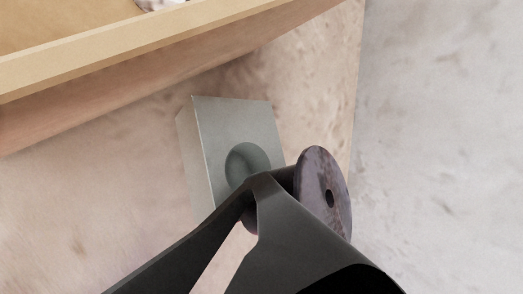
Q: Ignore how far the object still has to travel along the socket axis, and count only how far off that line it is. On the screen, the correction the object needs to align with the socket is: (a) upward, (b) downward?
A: (a) upward
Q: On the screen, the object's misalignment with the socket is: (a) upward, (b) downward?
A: (b) downward
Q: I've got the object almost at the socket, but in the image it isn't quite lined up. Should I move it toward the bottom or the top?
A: top
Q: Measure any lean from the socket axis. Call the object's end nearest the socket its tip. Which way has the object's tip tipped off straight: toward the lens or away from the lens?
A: Toward the lens, by 7°.
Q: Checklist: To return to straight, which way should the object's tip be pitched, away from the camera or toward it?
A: The tip should be pitched 7° away from the camera.
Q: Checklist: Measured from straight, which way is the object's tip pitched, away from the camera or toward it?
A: The tip is pitched 7° toward the camera.
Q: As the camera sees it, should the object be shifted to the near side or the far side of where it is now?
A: the far side
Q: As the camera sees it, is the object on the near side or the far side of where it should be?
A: the near side
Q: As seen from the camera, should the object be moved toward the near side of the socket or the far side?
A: far
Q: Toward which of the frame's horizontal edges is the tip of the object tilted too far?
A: Toward the bottom edge
